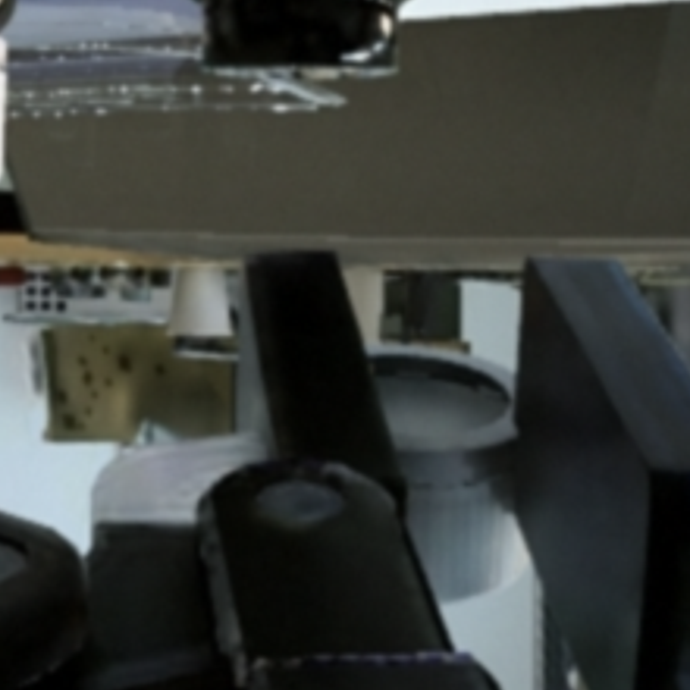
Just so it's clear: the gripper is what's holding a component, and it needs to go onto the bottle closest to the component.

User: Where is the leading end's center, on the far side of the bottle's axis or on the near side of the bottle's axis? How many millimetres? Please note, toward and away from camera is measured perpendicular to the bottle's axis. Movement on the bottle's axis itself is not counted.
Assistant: Can't tell exactly from this view: probably between 4.0 mm to the near side and 7.0 mm to the far side. A closer look or another angle would help.

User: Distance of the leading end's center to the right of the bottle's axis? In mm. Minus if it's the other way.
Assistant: 8.9

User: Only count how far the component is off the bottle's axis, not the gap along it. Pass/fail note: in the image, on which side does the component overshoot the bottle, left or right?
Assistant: Right

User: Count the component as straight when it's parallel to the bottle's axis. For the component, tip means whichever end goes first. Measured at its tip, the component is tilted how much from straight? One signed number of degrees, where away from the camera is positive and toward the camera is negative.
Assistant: -20°

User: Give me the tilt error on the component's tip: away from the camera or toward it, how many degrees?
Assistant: Toward the camera, 20°

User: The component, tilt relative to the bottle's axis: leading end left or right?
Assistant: Right

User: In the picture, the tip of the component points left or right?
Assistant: right
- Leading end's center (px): (408, 392)
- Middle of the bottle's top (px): (300, 69)
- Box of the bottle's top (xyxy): [202, 59, 398, 79]
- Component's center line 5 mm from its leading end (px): (405, 449)
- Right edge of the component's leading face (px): (542, 400)
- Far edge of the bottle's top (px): (302, 79)
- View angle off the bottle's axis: 84 degrees
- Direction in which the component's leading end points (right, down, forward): [0.01, -0.97, -0.24]
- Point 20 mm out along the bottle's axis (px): (298, 315)
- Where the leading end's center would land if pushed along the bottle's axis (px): (408, 73)
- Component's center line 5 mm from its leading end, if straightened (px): (408, 455)
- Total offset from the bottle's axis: 9.3 mm
